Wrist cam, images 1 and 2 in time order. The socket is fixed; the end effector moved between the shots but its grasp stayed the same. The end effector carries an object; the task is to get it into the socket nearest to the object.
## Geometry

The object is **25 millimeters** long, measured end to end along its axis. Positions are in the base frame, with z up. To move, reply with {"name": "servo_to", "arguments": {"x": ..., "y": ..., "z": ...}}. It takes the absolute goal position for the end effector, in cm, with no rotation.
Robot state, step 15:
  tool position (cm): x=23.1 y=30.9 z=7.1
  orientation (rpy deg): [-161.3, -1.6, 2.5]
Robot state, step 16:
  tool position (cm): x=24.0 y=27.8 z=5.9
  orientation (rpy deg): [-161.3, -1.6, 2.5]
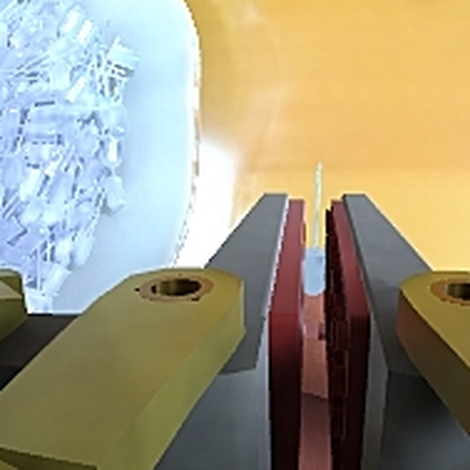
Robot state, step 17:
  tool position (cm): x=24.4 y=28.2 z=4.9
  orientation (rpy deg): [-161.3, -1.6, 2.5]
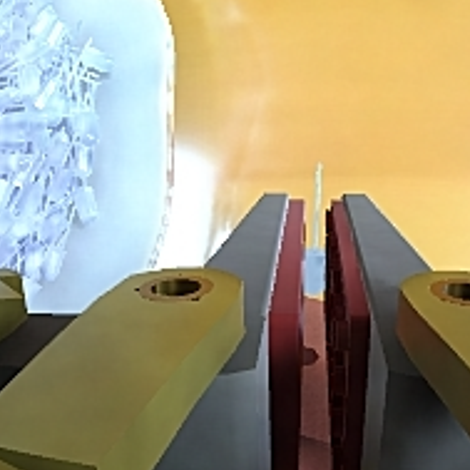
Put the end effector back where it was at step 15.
{"name": "servo_to", "arguments": {"x": 23.1, "y": 30.9, "z": 7.1}}
